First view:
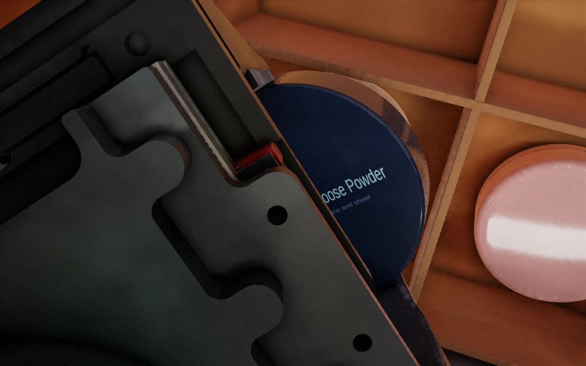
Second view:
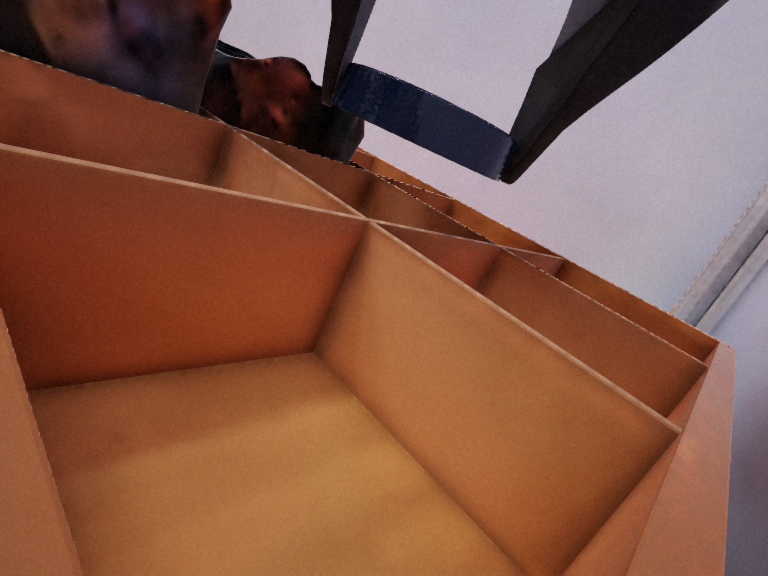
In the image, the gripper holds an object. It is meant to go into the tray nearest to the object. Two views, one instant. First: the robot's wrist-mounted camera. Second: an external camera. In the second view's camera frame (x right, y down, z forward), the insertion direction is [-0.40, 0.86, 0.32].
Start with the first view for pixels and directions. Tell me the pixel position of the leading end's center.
[313, 183]
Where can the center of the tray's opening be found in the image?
[309, 192]
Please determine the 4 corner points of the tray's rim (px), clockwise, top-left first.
[208, 40], [472, 108], [401, 328], [184, 256]
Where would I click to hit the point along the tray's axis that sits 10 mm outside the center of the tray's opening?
[301, 205]
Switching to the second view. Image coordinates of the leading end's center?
[417, 143]
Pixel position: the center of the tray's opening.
[372, 188]
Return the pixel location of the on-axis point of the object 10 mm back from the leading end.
[429, 116]
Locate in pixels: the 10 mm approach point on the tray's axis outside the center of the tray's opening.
[382, 165]
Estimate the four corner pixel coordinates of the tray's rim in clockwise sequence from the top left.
[233, 127], [374, 173], [497, 244], [369, 218]
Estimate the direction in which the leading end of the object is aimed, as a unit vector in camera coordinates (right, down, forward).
[-0.40, 0.86, 0.33]
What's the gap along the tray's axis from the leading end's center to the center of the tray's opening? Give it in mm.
22.7 mm
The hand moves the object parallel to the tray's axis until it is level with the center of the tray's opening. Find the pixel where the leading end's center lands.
[391, 202]
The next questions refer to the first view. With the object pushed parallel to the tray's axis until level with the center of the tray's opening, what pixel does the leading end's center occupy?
[332, 154]
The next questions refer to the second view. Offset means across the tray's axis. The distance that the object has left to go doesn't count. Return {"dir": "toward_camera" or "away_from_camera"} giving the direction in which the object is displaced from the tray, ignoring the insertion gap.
{"dir": "toward_camera"}
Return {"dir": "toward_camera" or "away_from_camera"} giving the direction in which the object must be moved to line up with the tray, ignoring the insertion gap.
{"dir": "away_from_camera"}
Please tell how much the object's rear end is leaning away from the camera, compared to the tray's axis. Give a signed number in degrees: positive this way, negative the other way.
0
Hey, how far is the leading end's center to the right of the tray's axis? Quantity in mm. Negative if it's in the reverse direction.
8.6
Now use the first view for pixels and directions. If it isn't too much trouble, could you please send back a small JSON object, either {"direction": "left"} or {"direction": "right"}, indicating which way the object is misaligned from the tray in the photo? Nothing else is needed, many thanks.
{"direction": "right"}
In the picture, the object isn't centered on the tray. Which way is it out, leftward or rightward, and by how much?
Rightward, 7.0 mm
